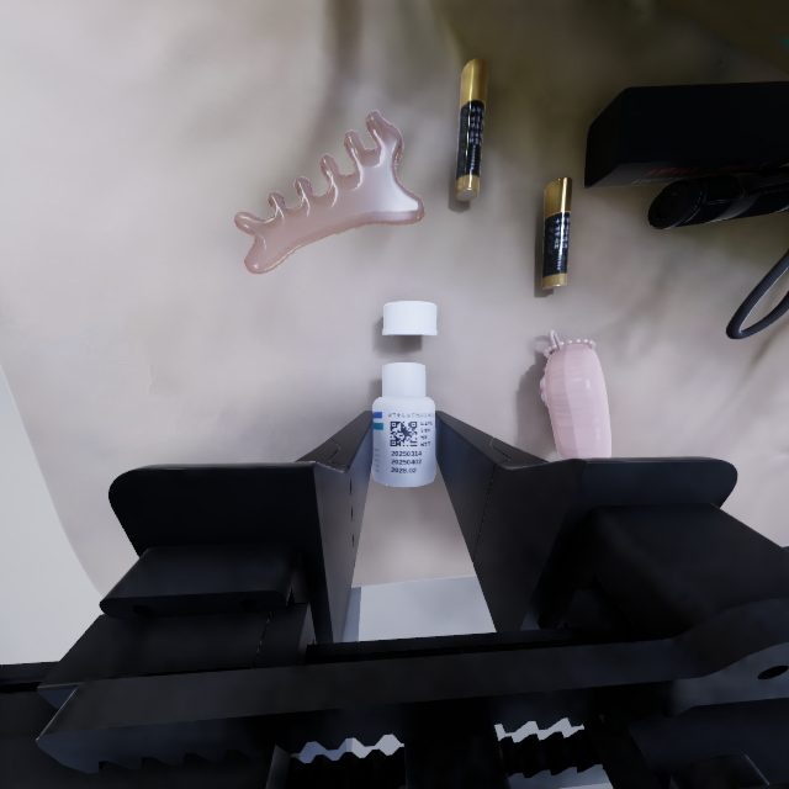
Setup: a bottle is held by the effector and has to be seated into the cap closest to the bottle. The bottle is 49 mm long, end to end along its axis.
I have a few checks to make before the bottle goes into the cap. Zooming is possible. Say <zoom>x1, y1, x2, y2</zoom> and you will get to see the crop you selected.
<zoom>260, 280, 480, 500</zoom>
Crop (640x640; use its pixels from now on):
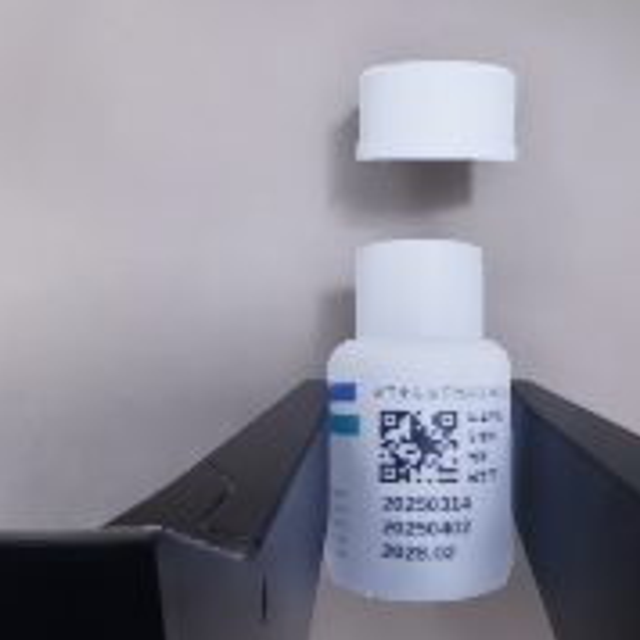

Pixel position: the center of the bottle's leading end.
(419, 253)

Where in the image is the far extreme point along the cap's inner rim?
(434, 162)

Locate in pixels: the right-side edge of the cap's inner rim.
(503, 160)

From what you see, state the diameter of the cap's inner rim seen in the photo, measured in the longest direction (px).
135 px

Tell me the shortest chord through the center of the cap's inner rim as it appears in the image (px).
4 px

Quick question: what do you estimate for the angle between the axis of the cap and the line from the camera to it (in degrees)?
88.5 degrees

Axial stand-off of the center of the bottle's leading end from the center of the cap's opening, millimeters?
13.9 mm

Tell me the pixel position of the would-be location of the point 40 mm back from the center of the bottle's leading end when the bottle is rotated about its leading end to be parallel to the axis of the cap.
(414, 496)

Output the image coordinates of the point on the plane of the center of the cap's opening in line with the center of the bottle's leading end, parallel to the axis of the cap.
(420, 159)

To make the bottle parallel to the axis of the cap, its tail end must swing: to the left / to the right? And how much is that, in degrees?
left, 1.1 degrees

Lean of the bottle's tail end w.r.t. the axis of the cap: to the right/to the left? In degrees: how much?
right, 1.1 degrees

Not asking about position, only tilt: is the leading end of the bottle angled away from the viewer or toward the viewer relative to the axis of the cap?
away

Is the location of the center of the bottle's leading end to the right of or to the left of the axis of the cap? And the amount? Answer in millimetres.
left, 2.2 mm

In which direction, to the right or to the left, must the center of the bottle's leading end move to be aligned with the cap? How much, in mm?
right, 2.2 mm

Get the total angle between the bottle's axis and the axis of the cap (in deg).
17.2 degrees
